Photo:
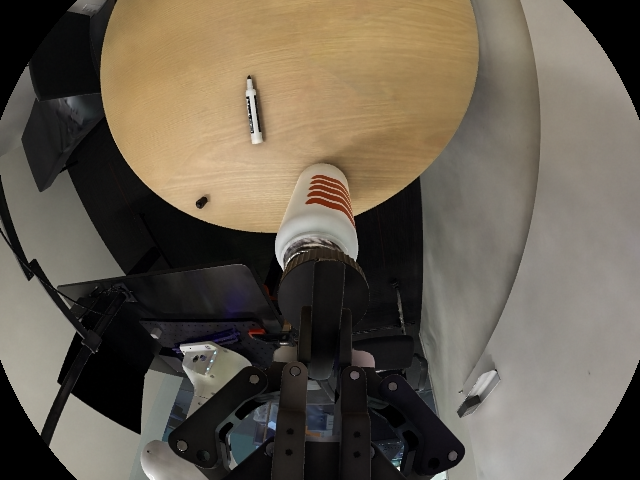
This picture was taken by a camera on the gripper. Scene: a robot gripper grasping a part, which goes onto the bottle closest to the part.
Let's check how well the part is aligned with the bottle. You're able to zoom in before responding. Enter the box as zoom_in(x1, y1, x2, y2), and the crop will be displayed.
zoom_in(210, 210, 450, 450)
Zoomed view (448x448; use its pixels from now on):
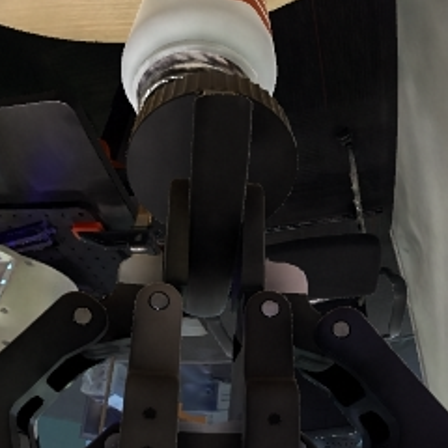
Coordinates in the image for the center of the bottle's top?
(194, 119)
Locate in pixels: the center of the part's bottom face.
(211, 146)
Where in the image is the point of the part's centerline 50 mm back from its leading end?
(212, 217)
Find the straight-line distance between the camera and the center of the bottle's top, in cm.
22.3 cm
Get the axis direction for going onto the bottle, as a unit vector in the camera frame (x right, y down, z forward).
[0.05, -0.55, 0.83]
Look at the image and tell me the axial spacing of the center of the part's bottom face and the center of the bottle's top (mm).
32.3 mm
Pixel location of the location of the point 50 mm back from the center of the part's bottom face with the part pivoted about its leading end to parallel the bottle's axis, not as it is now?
(206, 245)
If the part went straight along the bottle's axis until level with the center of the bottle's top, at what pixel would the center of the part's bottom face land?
(214, 99)
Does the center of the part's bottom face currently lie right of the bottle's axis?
yes
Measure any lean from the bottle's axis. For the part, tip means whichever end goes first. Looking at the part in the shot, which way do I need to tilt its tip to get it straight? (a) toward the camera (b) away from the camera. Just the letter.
a
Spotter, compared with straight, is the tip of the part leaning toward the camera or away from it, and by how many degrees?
Away from the camera, 17°
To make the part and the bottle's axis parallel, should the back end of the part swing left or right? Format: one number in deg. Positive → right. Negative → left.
-1
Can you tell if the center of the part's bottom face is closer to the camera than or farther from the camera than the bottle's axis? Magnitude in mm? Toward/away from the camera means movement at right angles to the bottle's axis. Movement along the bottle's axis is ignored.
closer, 14.5 mm
